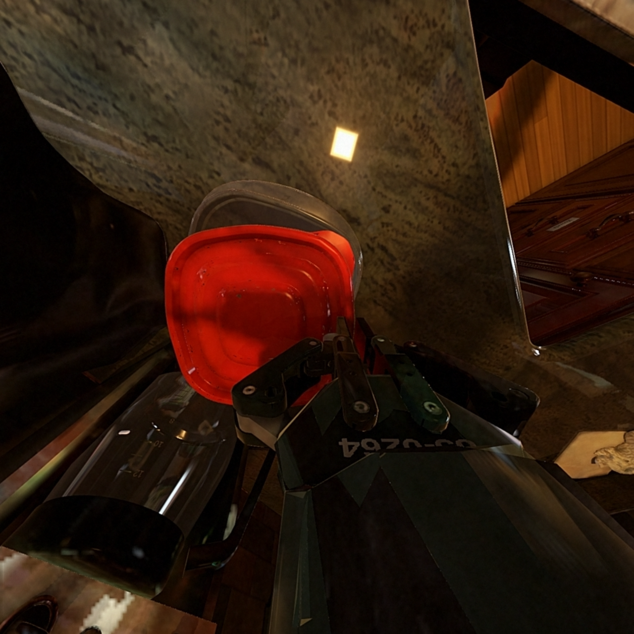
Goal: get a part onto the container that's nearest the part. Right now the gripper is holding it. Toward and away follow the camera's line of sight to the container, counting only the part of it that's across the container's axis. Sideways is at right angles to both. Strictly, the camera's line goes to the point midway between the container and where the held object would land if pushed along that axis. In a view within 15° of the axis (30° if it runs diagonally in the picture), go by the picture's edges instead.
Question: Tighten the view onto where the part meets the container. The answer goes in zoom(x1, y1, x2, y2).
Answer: zoom(60, 90, 440, 470)
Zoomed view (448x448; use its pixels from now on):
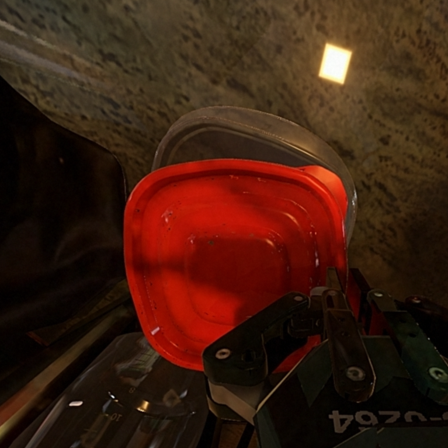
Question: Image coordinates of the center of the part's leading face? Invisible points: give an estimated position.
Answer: x=244, y=272
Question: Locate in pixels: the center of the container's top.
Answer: x=247, y=240
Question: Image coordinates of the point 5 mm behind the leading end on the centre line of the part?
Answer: x=242, y=274
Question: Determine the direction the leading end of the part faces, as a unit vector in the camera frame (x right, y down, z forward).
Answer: [0.00, -0.24, 0.97]
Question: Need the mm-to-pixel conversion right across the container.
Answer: 1.3
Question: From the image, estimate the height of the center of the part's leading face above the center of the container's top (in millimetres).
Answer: 18.4 mm
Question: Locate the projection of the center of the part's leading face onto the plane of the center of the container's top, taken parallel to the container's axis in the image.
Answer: x=249, y=262
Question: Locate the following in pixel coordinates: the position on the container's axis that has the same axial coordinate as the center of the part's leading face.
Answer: x=241, y=248
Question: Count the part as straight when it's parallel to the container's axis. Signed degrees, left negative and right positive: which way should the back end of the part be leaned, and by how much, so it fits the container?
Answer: +6.1°
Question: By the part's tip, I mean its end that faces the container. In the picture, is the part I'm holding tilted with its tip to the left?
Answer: No
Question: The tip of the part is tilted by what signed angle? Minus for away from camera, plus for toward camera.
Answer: -8.4°
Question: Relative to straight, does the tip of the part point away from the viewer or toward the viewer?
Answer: away
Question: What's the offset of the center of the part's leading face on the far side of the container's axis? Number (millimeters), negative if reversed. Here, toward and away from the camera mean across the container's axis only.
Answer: 16.3
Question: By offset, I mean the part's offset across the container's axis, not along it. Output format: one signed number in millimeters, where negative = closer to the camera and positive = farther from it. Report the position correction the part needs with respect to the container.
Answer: -16.3
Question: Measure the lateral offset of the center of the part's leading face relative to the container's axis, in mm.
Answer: 19.2 mm
